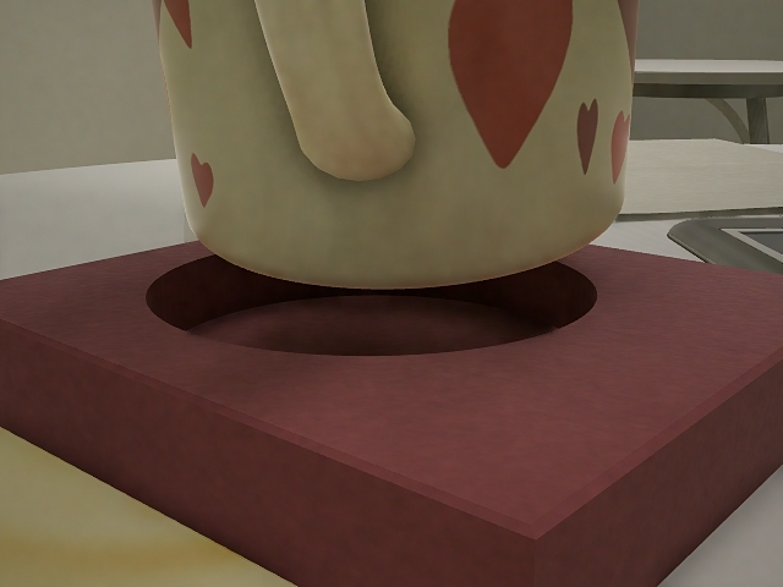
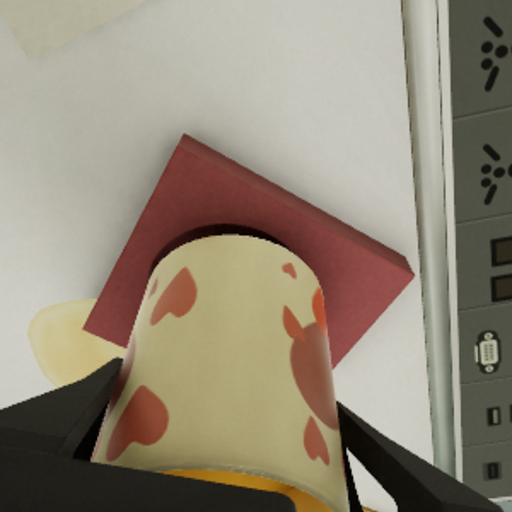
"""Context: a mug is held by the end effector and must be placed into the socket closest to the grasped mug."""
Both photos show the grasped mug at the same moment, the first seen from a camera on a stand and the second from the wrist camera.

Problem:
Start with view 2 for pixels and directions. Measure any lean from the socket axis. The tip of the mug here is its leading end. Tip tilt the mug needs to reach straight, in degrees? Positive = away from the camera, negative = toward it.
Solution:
+10°
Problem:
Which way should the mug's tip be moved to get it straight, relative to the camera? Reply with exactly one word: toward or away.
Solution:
away
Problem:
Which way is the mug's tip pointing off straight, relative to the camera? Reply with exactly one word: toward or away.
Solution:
toward
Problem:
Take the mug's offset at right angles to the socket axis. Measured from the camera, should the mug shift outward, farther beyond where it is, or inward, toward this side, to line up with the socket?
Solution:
Outward
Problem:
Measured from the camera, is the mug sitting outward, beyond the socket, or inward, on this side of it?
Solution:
Inward
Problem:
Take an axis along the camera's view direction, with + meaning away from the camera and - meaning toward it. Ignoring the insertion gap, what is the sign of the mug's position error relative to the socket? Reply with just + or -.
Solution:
-
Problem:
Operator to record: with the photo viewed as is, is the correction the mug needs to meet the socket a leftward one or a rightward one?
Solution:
Leftward
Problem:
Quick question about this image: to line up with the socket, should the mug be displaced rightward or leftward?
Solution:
It should be displaced leftward.
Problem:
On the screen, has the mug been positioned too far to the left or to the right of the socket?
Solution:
It has been positioned too far to the right.
